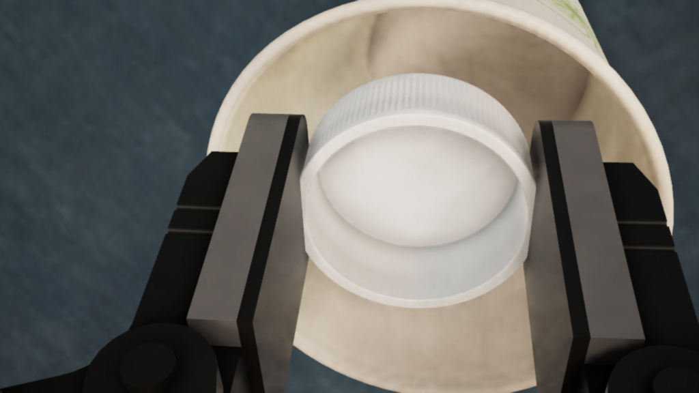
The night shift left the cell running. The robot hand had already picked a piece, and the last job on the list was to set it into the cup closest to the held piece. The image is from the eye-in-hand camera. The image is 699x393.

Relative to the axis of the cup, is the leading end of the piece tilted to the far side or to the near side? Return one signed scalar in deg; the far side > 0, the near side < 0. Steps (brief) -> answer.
Leading end at [417, 163]
10 mm back along its center line: [415, 205]
If it were straight, that would be at [404, 195]
The difference has a component of 6.5 px to the far side
At about 6.46 px/mm, that's 6.5 / 6.46 = 1.0 mm
Its rear end leans asin(1.0 / 10) = 6° that way, so its leading end points to the near side
Answer: -6
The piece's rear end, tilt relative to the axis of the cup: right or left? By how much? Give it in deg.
11 degrees right
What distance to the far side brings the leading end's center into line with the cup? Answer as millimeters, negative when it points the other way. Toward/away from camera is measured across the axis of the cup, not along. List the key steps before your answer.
Leading end at [417, 163], cup at [423, 222]
Gap along the axis ≈ 8.2 mm
Pushed straight in, it lands at [426, 140]
Its miss has a component of 78.3 px to the near side
Scale that way ≈ 5.62 px/mm
Offset = 78.3 / 5.62 = 13.9 mm
Answer: 13.9
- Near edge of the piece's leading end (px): [451, 72]
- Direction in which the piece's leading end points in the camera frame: [0.09, -0.60, 0.80]
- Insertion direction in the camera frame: [0.24, -0.46, 0.85]
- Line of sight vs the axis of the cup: 31 degrees
